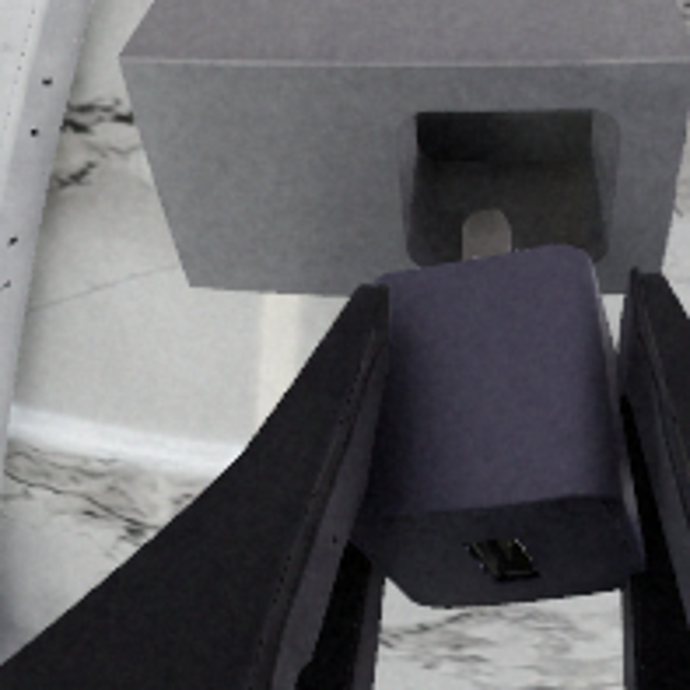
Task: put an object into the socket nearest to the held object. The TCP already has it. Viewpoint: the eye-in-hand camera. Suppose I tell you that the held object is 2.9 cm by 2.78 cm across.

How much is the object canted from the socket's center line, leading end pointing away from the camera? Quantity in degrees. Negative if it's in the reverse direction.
0
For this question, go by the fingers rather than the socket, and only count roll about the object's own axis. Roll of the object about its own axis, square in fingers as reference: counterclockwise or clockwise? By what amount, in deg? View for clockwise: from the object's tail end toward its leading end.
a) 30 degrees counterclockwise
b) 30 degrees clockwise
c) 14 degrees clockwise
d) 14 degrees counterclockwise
d
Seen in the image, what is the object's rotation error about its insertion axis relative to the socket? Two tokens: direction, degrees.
anticlockwise 14
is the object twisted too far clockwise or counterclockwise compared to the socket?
counterclockwise
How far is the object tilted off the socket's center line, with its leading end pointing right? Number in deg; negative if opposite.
0
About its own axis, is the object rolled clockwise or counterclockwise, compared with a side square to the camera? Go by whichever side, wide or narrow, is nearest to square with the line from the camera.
counterclockwise
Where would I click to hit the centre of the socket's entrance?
(508, 198)
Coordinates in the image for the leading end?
(496, 243)
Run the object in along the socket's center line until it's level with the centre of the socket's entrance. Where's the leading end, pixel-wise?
(496, 201)
